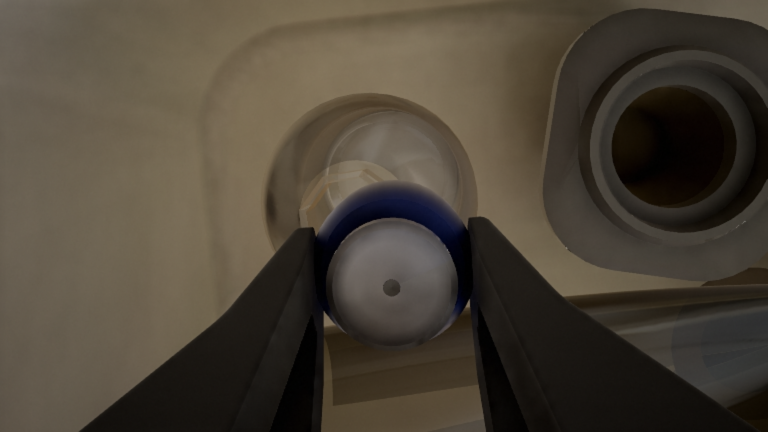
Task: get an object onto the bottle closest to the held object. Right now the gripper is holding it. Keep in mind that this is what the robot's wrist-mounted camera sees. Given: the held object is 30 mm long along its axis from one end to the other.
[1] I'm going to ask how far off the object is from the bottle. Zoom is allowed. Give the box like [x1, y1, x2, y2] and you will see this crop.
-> [210, 52, 590, 432]
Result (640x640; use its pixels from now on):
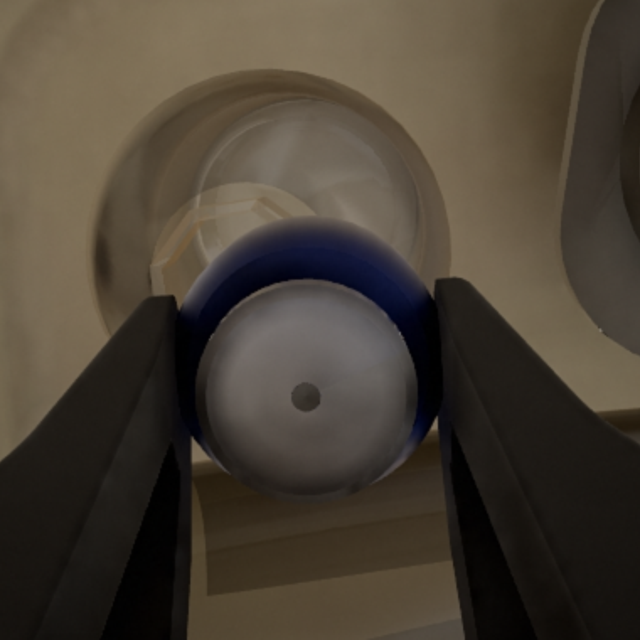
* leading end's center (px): [310, 341]
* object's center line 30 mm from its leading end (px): [306, 397]
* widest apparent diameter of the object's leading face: 253 px
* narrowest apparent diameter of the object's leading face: 248 px
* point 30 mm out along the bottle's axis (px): [207, 319]
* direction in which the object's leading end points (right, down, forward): [0.02, -0.10, 0.99]

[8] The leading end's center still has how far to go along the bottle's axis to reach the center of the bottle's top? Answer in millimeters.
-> Unclear from nearly end-on: about 8 to 25 mm. A side view would help.
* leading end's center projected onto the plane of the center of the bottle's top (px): [315, 319]
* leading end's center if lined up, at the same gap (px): [220, 305]

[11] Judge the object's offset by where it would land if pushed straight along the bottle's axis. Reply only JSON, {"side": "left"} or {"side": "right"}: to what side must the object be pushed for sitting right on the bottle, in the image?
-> {"side": "left"}

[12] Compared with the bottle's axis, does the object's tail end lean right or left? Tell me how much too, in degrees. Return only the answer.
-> right, 2 degrees

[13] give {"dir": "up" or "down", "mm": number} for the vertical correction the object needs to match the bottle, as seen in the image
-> {"dir": "up", "mm": 3.8}
